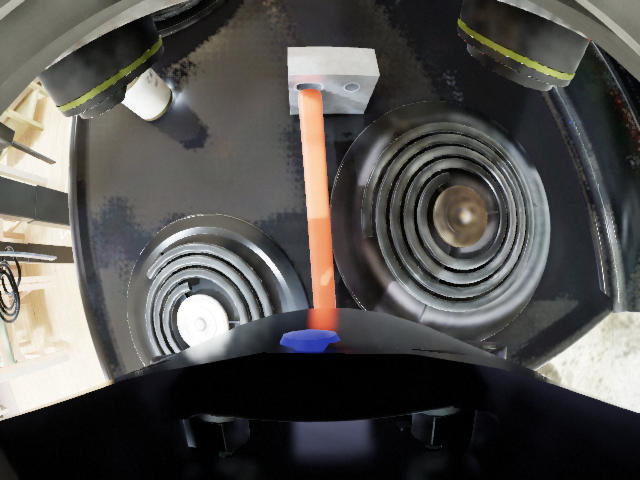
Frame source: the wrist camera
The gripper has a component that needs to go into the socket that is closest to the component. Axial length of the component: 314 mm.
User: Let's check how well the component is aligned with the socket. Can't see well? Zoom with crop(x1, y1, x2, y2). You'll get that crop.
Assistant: crop(240, 60, 340, 160)
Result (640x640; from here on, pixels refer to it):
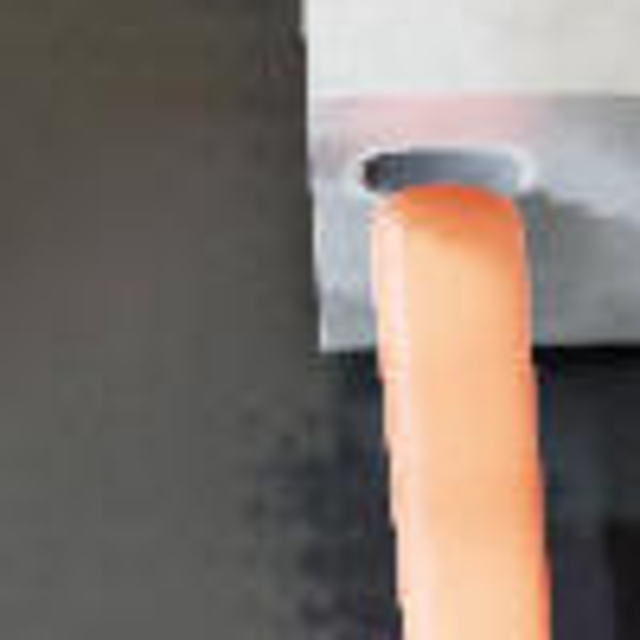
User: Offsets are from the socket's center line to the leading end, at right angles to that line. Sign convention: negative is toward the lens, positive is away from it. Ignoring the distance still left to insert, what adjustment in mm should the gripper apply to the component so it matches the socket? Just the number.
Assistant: -2.0
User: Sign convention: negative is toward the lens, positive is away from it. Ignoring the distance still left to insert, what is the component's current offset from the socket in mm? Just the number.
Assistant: 2.0
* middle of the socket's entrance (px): (441, 174)
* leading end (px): (443, 194)
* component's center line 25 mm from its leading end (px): (457, 378)
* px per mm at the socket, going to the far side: 5.0
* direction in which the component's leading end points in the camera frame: [-0.07, -0.99, 0.09]
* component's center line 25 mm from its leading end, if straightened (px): (454, 380)
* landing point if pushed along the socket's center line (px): (443, 184)
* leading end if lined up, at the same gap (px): (441, 184)
